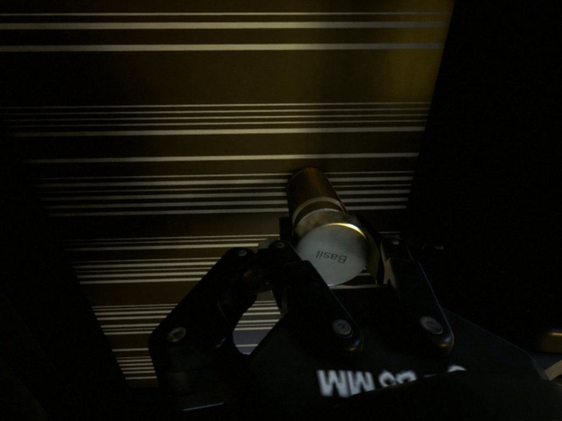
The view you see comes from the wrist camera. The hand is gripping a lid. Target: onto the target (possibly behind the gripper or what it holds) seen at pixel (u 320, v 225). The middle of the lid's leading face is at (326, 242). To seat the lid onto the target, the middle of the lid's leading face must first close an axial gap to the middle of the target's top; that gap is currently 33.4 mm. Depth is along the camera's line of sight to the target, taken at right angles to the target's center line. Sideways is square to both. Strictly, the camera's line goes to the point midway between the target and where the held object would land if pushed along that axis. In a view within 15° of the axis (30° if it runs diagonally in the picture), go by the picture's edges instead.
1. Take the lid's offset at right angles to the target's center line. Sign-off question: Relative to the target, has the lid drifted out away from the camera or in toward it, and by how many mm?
In toward the camera, 7.8 mm
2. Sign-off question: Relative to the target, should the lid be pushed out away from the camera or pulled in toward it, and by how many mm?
Out away from the camera, 7.8 mm
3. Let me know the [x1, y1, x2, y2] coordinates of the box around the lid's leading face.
[290, 210, 363, 270]
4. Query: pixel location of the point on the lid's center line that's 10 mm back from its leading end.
(330, 252)
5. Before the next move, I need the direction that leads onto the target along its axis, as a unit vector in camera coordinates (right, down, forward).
[-0.03, -0.45, 0.89]
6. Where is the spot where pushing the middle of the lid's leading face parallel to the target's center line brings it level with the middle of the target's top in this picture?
(317, 216)
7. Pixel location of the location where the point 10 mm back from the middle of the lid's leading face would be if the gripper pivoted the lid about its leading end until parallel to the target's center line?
(330, 252)
